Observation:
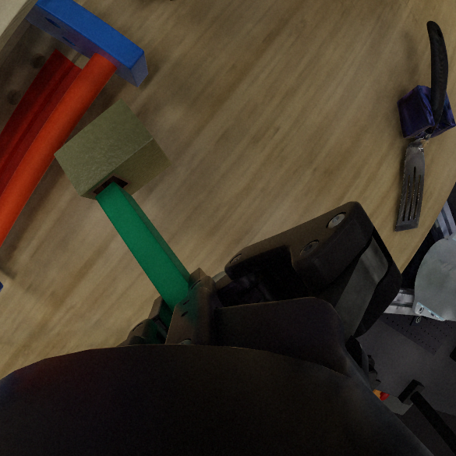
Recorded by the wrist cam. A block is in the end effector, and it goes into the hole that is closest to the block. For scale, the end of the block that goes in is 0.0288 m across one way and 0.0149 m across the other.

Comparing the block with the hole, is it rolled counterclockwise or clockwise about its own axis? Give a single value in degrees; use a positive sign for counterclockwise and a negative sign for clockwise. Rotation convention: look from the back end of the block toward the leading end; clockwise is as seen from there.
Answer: -2
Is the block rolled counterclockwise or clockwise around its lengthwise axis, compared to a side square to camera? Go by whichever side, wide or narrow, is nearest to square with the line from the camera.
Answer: counterclockwise
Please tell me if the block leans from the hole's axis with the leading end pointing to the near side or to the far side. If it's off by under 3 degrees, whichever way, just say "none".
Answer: far side
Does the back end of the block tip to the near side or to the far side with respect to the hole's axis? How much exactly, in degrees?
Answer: near side, 14 degrees
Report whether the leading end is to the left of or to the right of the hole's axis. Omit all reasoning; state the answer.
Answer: left
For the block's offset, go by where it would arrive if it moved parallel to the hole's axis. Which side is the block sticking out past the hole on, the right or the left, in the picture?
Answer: left
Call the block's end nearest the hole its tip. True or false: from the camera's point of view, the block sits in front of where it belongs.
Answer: False
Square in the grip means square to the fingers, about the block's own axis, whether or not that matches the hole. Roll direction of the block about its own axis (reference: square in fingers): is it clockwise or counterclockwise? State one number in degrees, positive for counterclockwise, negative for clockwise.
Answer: -1
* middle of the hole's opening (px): (111, 187)
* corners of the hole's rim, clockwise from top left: (91, 192), (113, 175), (128, 183), (110, 197)
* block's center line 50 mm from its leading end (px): (159, 260)
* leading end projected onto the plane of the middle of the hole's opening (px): (110, 191)
